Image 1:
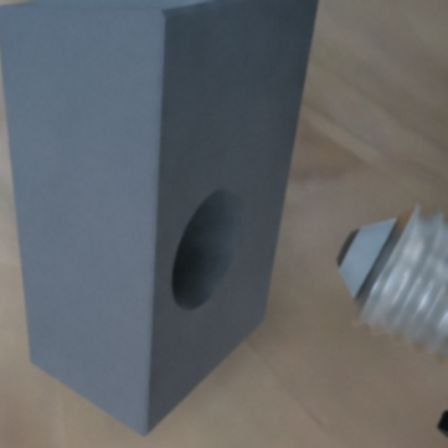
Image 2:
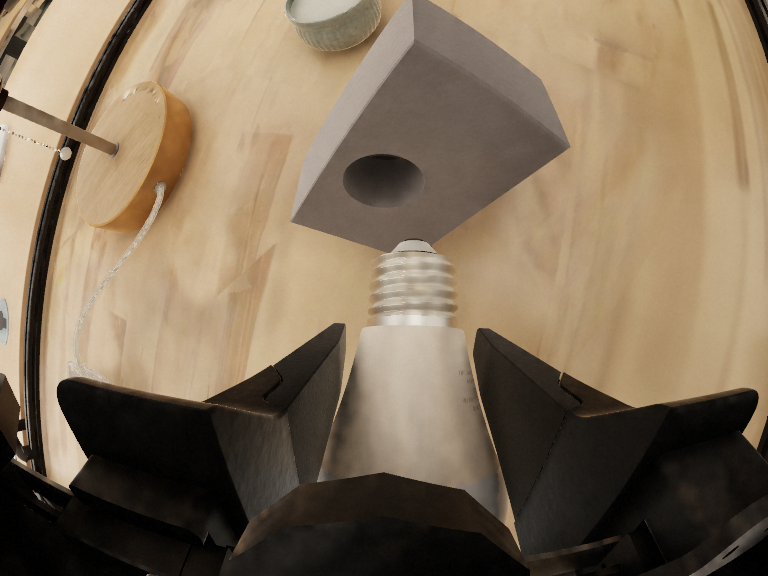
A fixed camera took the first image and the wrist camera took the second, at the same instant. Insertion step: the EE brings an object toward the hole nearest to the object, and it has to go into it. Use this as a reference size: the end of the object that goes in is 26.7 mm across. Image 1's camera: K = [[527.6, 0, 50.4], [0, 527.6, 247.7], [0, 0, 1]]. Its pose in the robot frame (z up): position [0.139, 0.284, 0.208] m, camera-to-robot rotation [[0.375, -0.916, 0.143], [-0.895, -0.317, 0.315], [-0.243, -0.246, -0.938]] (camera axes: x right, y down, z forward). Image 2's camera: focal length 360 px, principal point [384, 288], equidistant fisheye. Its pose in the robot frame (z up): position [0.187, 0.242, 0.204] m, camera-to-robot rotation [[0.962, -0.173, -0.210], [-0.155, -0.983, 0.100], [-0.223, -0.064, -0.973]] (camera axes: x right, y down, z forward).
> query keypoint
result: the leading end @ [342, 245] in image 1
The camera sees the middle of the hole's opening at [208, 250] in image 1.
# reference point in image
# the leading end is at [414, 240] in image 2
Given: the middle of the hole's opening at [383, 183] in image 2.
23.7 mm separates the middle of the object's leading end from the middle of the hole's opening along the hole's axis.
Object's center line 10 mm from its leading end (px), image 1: [397, 267]
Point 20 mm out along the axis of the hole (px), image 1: [299, 282]
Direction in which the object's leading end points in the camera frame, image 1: [-0.78, -0.42, 0.47]
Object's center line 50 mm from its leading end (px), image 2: [410, 408]
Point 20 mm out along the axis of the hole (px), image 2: [380, 231]
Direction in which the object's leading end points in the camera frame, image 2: [0.03, -0.98, 0.21]
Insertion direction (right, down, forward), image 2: [0.04, -0.91, 0.41]
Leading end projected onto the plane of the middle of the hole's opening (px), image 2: [413, 182]
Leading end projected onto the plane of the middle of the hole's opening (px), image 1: [231, 213]
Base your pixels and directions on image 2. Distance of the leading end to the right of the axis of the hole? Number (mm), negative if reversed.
+10.4
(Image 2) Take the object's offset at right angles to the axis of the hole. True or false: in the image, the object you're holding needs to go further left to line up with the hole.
True
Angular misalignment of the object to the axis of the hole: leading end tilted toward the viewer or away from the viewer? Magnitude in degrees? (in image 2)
Toward, 12 degrees
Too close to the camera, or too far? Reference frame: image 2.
Too close.
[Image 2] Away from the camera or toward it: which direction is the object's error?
Toward the camera.
